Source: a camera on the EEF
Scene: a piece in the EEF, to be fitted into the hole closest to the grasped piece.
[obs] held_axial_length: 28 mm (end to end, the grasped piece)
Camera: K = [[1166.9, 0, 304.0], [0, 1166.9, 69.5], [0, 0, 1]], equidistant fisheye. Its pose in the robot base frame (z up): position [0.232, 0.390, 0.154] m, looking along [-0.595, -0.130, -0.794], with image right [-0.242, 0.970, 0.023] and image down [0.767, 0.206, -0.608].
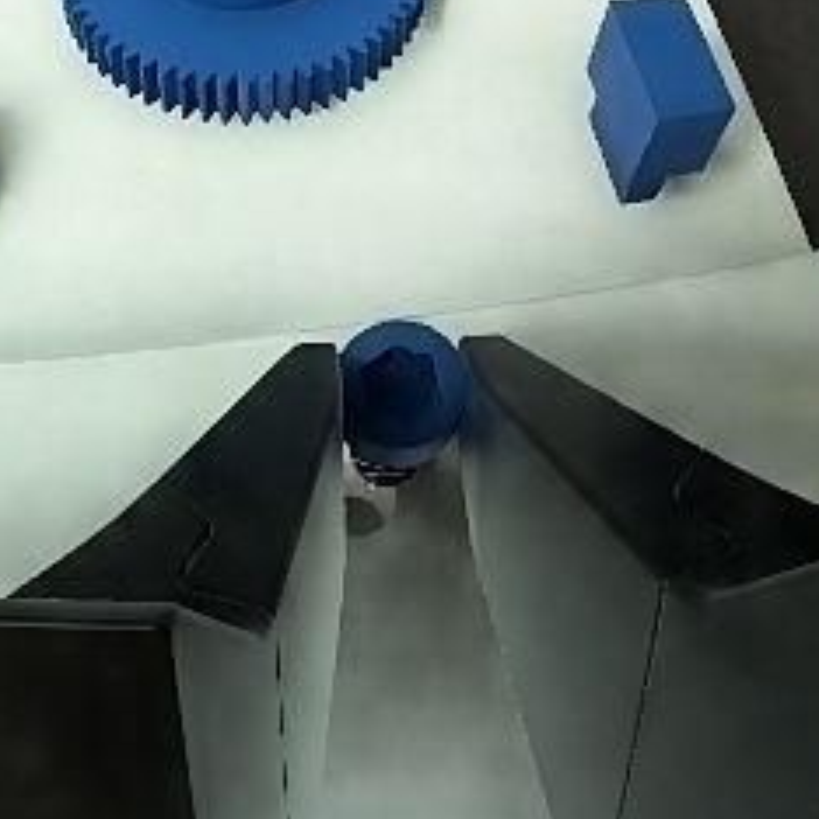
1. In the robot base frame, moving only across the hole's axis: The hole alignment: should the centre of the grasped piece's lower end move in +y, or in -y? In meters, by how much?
0.0020 m -y
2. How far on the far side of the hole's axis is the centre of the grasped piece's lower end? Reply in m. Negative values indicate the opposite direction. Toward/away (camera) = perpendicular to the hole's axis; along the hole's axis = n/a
+0.0042
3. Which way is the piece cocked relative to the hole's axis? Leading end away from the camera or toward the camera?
Away
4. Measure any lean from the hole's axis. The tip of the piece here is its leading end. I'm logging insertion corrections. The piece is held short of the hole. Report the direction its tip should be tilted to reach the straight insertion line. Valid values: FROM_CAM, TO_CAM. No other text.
TO_CAM
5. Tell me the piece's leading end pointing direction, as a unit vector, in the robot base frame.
[-0.10, 0.01, -0.99]
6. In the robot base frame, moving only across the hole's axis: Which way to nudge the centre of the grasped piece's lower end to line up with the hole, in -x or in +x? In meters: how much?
0.0042 m +x
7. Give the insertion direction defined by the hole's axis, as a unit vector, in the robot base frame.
[0.00, 0.00, -1.00]
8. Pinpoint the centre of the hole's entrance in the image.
(356, 498)
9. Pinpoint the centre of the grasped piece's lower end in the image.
(385, 453)
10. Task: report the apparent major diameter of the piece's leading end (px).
71
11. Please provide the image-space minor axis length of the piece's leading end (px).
68
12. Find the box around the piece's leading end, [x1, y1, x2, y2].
[349, 419, 421, 487]
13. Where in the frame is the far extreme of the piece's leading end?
(393, 420)
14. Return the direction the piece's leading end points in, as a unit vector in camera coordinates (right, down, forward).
[0.01, 0.53, 0.85]
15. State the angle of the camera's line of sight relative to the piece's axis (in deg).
13.6
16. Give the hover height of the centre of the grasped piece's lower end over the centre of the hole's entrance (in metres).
0.0061
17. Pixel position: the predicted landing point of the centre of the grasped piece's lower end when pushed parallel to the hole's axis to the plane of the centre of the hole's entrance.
(381, 469)
